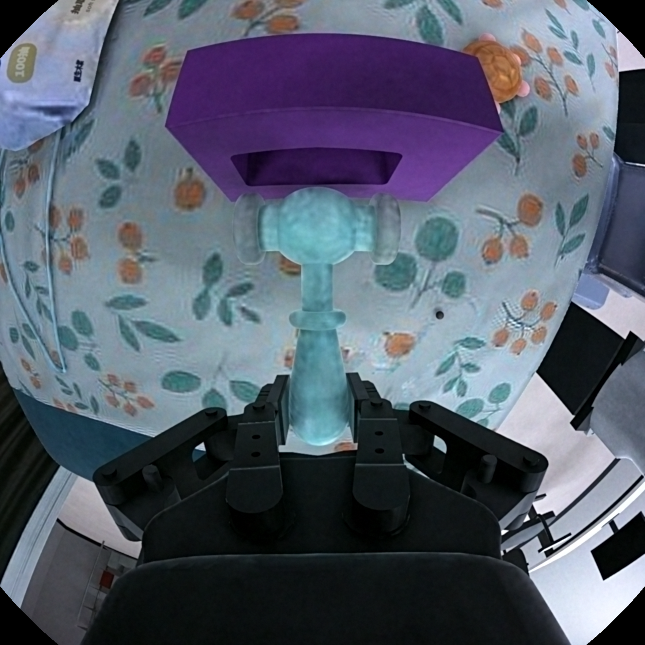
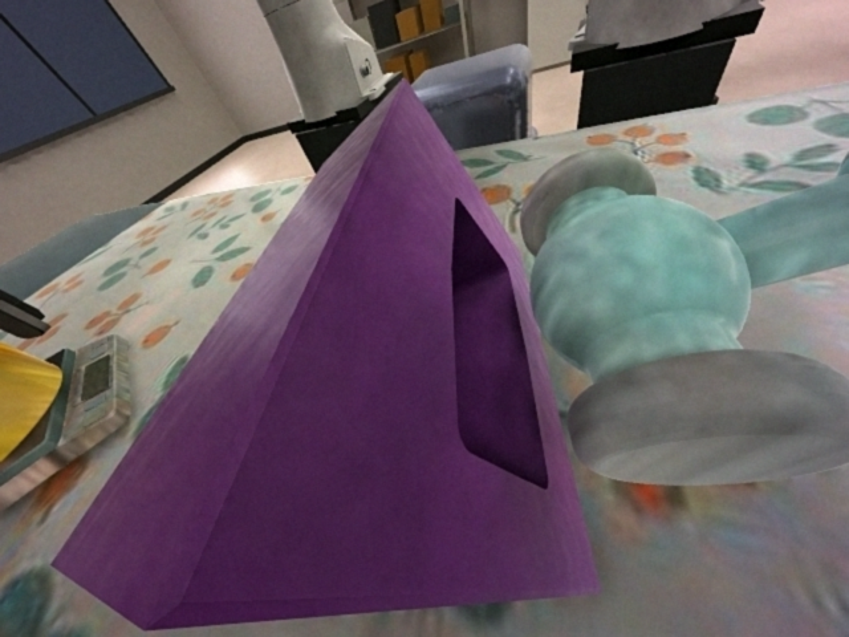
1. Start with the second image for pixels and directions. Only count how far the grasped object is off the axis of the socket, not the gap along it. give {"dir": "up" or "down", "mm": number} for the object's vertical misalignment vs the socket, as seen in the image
{"dir": "down", "mm": 4}
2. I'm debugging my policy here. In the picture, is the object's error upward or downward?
Downward
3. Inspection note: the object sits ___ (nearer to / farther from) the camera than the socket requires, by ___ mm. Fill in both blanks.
Farther from, 4 mm
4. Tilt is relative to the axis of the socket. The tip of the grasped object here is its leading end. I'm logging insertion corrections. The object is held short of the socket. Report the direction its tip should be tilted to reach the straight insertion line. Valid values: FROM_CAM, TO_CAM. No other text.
FROM_CAM
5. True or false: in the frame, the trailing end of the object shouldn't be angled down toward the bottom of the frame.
True
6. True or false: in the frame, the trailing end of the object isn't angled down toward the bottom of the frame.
False
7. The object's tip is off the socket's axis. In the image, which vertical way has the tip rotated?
Up
